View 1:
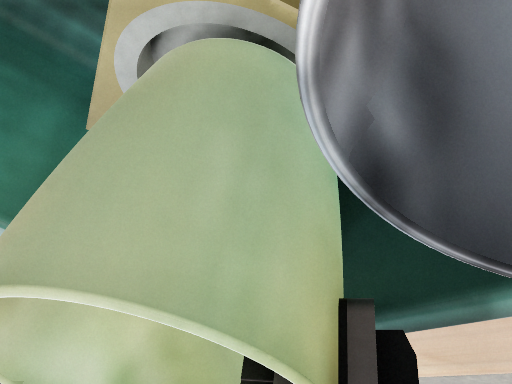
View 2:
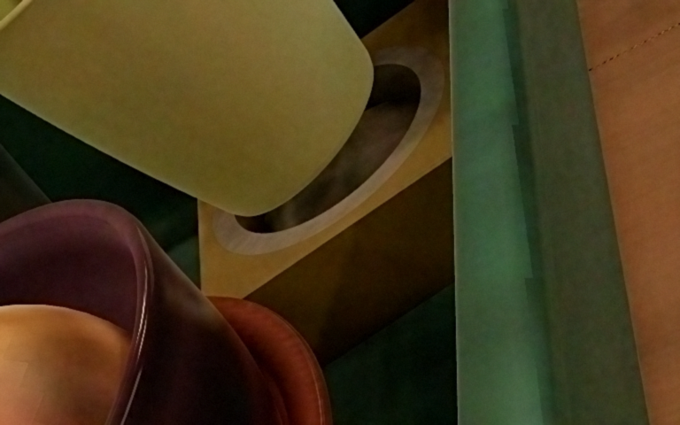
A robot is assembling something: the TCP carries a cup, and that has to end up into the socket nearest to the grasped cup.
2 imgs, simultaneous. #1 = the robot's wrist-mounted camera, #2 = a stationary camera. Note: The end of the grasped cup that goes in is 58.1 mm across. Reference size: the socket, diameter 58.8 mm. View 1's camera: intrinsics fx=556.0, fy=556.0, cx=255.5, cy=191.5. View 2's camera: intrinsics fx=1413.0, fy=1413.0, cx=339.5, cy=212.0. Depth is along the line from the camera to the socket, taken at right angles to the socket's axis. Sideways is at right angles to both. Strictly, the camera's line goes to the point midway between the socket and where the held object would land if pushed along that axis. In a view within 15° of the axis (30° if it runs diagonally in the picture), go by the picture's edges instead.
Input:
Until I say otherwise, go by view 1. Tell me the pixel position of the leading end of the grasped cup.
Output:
(237, 112)
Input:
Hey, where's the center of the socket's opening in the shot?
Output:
(232, 101)
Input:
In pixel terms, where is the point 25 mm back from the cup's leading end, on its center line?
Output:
(215, 178)
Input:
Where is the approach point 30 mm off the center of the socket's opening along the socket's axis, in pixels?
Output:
(202, 185)
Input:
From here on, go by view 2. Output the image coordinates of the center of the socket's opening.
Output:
(324, 146)
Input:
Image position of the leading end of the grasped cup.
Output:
(301, 134)
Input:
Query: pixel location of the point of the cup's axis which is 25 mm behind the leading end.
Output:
(229, 74)
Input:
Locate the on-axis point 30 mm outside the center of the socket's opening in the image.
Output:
(252, 61)
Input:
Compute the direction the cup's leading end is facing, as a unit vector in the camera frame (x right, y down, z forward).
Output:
[0.69, 0.57, 0.45]
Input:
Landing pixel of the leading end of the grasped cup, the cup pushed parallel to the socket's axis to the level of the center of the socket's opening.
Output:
(313, 148)
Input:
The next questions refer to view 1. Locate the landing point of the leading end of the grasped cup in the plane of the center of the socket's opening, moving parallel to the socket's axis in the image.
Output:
(242, 98)
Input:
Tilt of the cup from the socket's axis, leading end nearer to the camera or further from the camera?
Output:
further
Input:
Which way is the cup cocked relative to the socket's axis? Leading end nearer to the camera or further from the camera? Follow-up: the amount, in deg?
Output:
8° further
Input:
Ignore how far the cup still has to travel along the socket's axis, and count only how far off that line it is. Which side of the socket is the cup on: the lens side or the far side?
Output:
the lens side
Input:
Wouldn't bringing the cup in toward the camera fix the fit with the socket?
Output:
No
